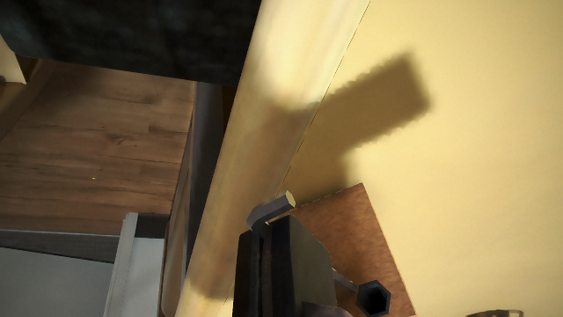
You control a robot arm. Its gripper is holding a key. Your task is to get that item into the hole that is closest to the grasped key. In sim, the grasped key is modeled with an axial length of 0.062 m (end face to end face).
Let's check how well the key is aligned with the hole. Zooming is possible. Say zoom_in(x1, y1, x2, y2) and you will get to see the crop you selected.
zoom_in(320, 207, 430, 317)
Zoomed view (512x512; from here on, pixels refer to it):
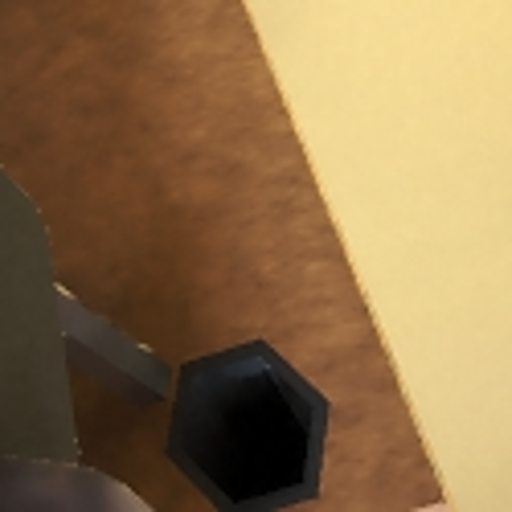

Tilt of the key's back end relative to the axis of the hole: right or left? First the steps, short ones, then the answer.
Leading end at (146, 379)
10 mm back along its center line: (89, 341)
If it were straight, that would be at (110, 332)
The difference has a component of 21.9 px left
At about 13.76 px/mm, that's 21.9 / 13.76 = 1.6 mm
Its back end leans asin(1.6 / 10) = 9° that way, so its leading end points right
Final answer: left

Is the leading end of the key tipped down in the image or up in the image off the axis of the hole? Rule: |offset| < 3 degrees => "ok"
ok

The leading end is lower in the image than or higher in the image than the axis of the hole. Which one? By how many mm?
higher, 4.0 mm

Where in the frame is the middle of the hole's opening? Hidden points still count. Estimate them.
(246, 428)

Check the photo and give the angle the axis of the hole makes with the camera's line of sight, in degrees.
20 degrees

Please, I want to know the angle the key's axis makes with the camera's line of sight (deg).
27 degrees

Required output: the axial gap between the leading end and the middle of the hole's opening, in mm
1.6 mm

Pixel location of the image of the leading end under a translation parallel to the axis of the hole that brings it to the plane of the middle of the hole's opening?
(152, 386)
